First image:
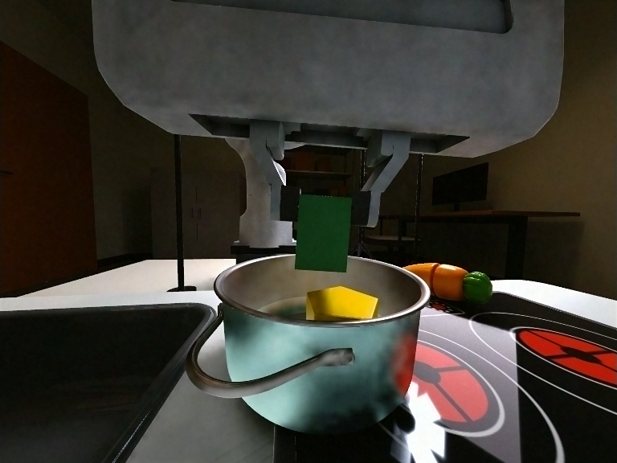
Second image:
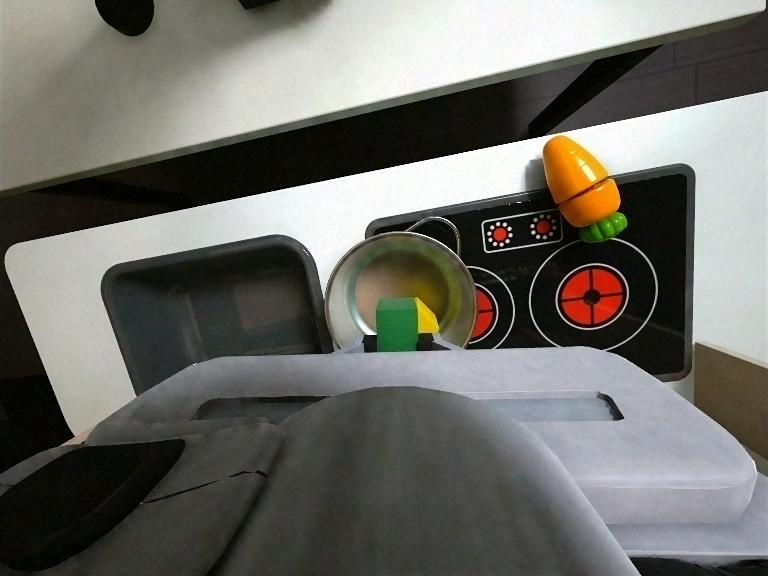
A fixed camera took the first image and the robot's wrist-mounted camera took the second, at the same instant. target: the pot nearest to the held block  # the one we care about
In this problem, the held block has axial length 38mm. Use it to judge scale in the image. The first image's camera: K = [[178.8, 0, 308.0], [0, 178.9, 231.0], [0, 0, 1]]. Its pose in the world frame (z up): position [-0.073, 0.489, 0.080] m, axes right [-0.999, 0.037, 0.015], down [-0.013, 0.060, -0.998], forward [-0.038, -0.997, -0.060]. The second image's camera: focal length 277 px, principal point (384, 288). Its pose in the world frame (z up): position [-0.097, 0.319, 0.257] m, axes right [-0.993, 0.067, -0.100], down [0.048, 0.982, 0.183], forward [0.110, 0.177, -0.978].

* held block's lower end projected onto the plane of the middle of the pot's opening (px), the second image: (398, 319)
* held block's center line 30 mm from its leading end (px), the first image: (321, 213)
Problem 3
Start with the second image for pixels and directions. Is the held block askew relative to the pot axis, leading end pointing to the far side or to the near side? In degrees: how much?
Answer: far side, 2 deg
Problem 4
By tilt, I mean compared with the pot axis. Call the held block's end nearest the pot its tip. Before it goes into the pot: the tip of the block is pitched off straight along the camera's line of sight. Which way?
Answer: Away from the lens
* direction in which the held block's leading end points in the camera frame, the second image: [0.05, -0.16, 0.99]
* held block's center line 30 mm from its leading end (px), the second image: (397, 334)
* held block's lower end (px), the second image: (397, 321)
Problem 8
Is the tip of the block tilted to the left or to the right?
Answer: The tip is tilted to the left.
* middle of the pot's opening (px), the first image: (318, 270)
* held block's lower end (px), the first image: (317, 263)
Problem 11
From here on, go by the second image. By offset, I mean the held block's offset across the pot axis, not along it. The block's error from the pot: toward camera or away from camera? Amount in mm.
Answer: Away from camera, 7.4 mm.
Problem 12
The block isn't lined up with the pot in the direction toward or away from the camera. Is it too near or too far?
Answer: Too far
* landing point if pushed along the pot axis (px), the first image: (317, 274)
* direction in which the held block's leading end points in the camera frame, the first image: [-0.07, 1.00, 0.03]
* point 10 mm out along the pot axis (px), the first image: (319, 255)
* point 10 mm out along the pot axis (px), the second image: (398, 313)
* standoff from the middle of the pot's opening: 6.6 mm
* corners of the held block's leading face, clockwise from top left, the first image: (297, 256), (334, 258), (346, 272), (294, 269)
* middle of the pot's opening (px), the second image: (399, 310)
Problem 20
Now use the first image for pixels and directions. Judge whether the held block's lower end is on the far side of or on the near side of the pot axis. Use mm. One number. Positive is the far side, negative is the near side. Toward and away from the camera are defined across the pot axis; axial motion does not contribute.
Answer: -7.4
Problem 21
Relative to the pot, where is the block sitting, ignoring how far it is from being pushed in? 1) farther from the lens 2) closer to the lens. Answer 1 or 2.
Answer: 2
